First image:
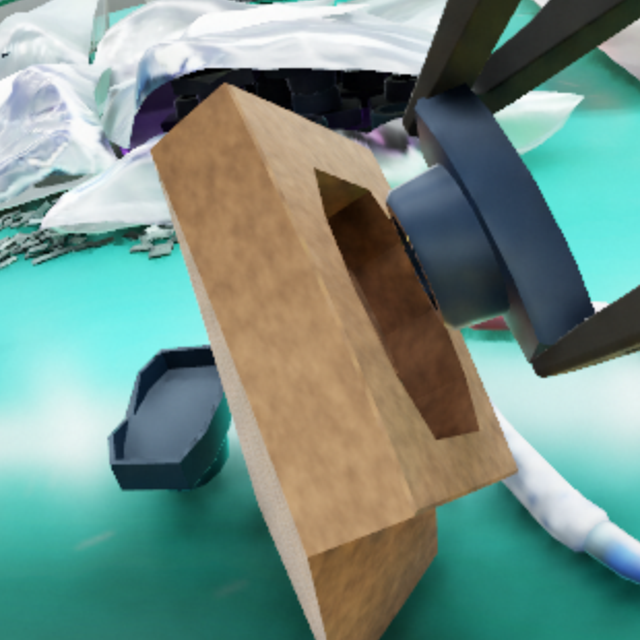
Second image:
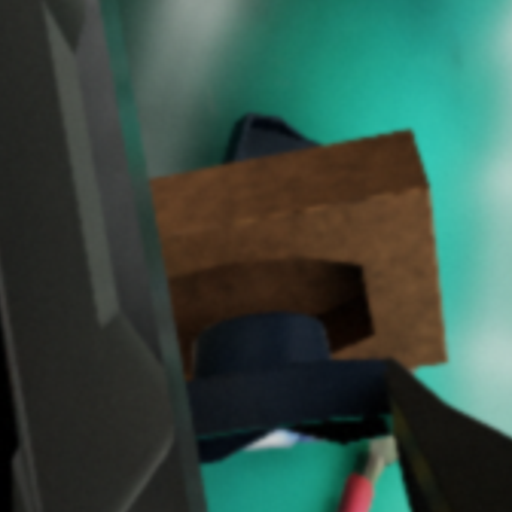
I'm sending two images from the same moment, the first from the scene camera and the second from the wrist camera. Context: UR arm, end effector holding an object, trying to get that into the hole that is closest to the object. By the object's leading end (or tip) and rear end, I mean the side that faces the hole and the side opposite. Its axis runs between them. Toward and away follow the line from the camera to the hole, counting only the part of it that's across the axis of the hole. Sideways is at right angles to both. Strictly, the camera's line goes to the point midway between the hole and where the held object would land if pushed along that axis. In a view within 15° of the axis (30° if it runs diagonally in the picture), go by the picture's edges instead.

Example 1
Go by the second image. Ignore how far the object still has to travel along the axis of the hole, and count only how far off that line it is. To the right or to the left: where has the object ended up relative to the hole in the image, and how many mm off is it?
To the right, 2.7 mm
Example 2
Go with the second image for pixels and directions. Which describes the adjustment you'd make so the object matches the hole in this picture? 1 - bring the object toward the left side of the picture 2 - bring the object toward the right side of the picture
1
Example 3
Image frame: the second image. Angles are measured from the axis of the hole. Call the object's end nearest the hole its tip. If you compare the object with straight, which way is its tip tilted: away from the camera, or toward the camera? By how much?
Toward the camera, 23 degrees
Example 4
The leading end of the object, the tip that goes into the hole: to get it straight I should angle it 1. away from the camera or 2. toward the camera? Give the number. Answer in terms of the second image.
1
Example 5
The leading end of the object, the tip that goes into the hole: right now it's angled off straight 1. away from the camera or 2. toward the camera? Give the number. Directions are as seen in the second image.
2
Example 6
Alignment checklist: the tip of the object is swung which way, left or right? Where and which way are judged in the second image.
left
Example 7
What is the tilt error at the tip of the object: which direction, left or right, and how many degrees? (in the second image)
Left, 6°
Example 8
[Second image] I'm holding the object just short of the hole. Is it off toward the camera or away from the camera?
It's off toward the camera.
